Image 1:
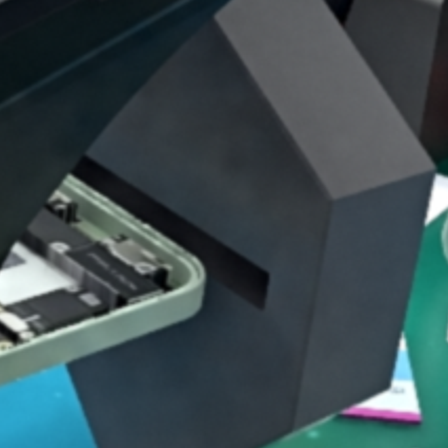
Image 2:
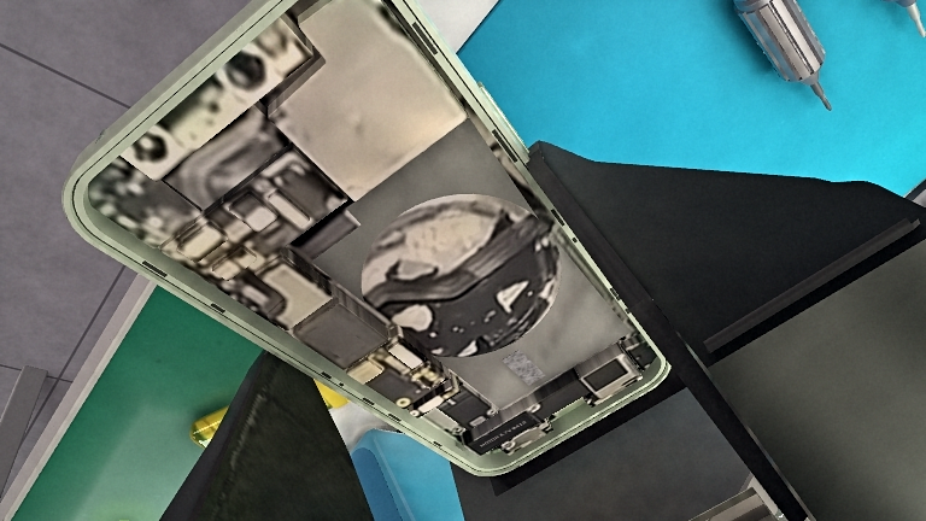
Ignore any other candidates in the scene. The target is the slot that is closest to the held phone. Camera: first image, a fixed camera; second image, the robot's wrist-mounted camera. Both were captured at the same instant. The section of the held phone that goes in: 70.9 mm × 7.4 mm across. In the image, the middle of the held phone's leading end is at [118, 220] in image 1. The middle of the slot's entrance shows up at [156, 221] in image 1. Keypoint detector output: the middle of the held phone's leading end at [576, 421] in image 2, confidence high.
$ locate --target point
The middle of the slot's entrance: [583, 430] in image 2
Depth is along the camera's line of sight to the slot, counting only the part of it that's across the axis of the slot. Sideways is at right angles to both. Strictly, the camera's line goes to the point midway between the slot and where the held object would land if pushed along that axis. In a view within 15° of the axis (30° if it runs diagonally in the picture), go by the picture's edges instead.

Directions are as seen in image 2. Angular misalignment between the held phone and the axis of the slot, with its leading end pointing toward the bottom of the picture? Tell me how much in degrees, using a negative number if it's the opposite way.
-1

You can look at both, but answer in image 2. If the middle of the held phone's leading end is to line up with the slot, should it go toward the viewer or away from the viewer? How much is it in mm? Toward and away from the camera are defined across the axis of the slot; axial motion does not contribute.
2.4 mm away

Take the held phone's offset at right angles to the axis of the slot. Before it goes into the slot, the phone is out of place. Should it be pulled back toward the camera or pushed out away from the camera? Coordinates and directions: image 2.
Pushed out
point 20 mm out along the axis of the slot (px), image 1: [85, 241]
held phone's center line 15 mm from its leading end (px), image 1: [63, 235]
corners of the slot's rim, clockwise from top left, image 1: [57, 137], [270, 273], [263, 312], [54, 173]
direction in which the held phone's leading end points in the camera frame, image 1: [0.61, -0.27, 0.74]
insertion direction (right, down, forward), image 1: [0.63, -0.27, 0.73]
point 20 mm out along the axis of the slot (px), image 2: [557, 405]
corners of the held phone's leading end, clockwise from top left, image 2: [496, 456], [652, 365], [664, 384], [503, 476]
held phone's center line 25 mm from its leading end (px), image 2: [540, 388]
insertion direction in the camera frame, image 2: [0.53, 0.57, 0.63]
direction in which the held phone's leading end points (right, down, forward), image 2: [0.54, 0.55, 0.63]
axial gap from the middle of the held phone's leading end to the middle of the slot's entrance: 10.2 mm
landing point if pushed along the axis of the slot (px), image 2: [589, 434]
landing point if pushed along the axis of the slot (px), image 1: [153, 210]
